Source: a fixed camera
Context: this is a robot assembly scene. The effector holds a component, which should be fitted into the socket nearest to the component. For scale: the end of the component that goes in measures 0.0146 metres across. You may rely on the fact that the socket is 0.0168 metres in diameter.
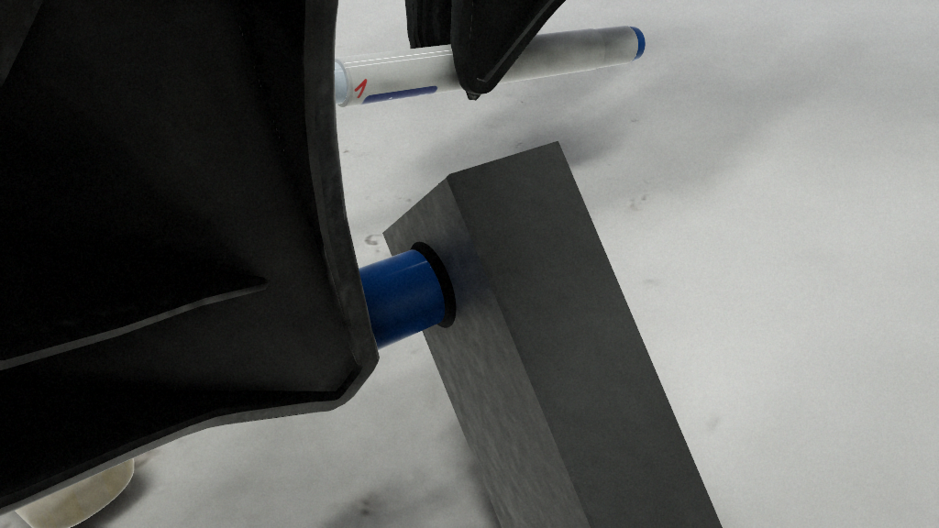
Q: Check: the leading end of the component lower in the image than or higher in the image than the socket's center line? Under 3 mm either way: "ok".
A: ok
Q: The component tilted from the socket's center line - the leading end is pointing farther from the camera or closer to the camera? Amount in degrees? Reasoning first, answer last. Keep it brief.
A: Leading end at (426, 285)
10 mm back along its center line: (376, 305)
If it were straight, that would be at (377, 304)
The difference has a component of 1.3 px farther from the camera
At about 1.96 px/mm, that's 1.3 / 1.96 = 0.7 mm
Its back end leans asin(0.7 / 10) = 4° that way, so its leading end points closer to the camera
Answer: 4° closer
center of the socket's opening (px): (431, 285)
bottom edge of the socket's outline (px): (447, 327)
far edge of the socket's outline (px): (415, 291)
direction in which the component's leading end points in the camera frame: [0.86, -0.33, 0.39]
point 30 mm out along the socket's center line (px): (278, 343)
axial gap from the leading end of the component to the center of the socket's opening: 2.4 mm
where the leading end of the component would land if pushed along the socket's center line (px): (438, 281)
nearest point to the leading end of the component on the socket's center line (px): (420, 289)
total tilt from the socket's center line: 4°
